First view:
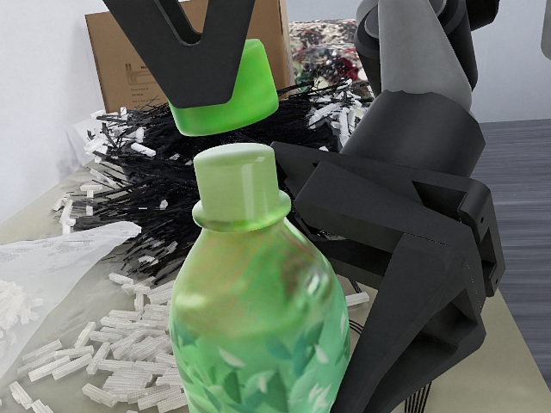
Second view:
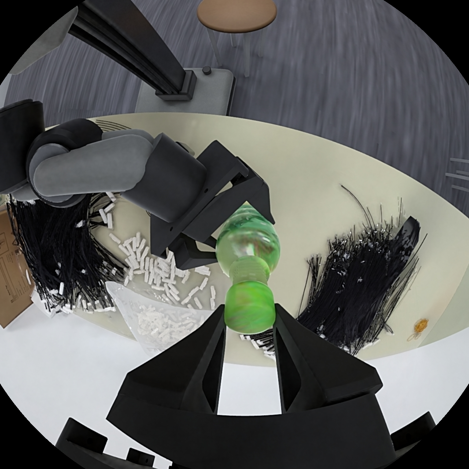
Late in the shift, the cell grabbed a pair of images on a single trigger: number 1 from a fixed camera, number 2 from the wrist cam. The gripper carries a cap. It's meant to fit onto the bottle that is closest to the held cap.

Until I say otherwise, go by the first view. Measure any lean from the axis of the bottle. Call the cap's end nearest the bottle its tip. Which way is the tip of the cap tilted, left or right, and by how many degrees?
Right, 8 degrees
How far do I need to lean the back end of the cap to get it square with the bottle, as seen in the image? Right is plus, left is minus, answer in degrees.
8°
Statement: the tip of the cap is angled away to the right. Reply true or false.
true
